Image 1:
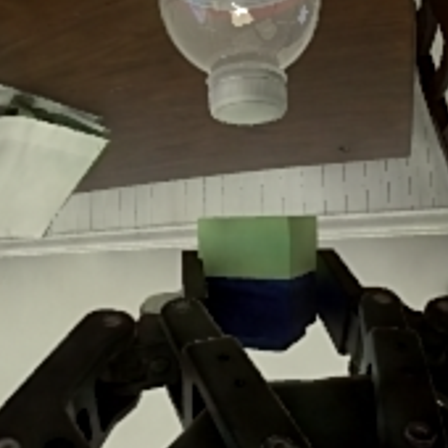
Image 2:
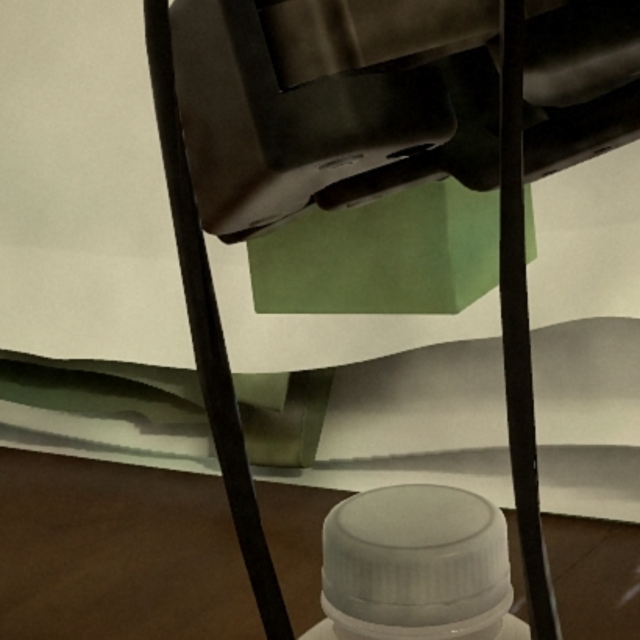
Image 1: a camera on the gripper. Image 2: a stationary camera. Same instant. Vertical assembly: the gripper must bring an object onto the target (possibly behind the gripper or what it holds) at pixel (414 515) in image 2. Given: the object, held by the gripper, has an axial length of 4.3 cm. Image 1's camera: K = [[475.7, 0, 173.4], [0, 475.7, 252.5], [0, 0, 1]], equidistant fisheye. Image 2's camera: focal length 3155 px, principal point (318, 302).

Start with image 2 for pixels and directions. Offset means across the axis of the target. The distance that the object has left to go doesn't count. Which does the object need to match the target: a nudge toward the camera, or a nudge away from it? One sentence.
It needs a nudge away from the camera.

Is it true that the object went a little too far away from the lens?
No

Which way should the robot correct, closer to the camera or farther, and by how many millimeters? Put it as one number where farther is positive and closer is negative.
+1.7 mm

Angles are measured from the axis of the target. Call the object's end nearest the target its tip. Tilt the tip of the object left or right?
Left

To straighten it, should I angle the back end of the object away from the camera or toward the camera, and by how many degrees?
Toward the camera, 6 degrees

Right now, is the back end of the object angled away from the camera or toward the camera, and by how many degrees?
Away from the camera, 6 degrees

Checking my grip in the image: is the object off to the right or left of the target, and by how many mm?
Left, 1.3 mm
